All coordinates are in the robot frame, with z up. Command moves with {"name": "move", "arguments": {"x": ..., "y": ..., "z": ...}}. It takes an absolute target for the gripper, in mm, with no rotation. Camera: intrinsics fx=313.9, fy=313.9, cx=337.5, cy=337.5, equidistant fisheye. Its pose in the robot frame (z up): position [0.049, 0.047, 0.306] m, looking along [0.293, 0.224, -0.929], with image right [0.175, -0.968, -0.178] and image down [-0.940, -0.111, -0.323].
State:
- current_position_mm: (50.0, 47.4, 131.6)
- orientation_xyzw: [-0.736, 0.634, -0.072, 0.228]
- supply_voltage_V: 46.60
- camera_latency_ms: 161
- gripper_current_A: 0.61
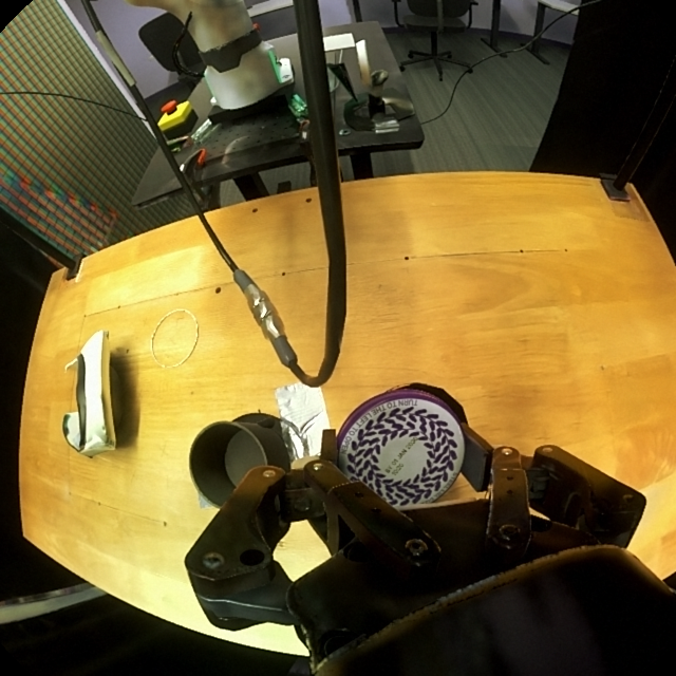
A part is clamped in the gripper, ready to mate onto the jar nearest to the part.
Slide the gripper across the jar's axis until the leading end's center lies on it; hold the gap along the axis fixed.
{"name": "move", "arguments": {"x": 60.1, "y": 38.4, "z": 131.6}}
